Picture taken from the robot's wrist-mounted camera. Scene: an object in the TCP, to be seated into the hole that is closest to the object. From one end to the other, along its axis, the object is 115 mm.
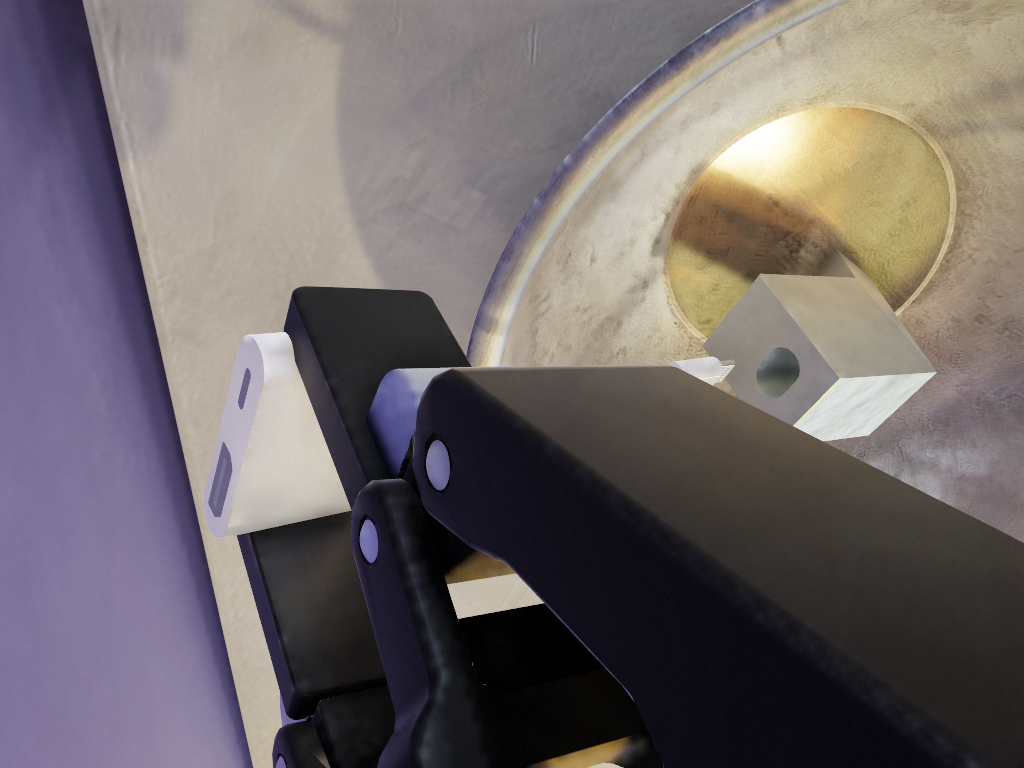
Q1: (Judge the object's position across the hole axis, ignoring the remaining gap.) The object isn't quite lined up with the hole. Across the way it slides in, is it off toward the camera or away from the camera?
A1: toward

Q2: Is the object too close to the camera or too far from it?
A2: Too close

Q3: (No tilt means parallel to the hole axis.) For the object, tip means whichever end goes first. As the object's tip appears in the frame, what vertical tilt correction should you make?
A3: Tip tilted down

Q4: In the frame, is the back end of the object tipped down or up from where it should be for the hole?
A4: down

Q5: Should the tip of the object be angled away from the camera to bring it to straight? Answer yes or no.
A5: no

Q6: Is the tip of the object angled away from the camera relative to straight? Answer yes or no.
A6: yes

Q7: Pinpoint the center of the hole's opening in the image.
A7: (777, 372)

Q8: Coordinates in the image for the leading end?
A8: (727, 370)

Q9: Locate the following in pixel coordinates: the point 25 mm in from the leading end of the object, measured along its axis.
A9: (652, 382)

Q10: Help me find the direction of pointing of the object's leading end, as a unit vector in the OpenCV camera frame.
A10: [0.77, -0.10, 0.63]

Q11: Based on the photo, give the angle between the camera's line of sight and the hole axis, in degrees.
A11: 38.0

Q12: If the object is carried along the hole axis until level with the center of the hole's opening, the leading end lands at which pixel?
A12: (789, 367)
